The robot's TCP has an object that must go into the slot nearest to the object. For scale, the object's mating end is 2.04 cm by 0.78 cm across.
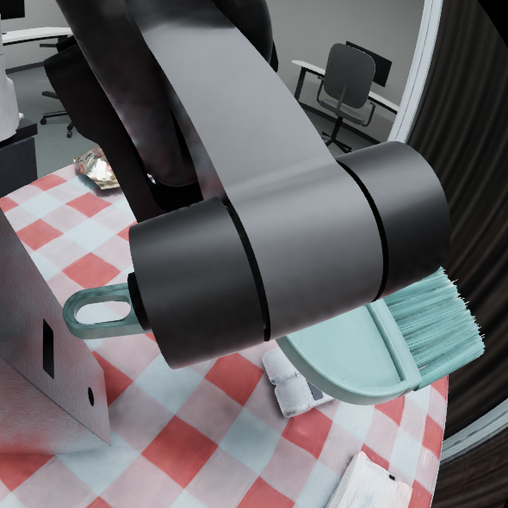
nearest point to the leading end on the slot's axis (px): (72, 343)
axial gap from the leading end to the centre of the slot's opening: 10.3 mm
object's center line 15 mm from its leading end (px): (101, 312)
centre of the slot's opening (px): (48, 348)
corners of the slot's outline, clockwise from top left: (43, 317), (53, 331), (54, 380), (42, 368)
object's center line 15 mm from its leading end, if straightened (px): (100, 307)
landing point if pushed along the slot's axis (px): (40, 322)
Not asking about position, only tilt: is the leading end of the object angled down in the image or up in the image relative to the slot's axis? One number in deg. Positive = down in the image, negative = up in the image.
-6.3
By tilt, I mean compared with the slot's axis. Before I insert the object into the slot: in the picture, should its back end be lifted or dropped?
Lifted
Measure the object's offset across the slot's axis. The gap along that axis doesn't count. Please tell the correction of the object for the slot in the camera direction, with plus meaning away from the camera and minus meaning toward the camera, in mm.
+2.0 mm
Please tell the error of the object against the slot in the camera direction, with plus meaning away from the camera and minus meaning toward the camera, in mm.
-2.0 mm
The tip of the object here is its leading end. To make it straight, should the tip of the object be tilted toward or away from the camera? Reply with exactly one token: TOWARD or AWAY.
AWAY
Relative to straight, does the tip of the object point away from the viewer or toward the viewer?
toward
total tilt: 7.1 degrees
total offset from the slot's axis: 11.4 mm
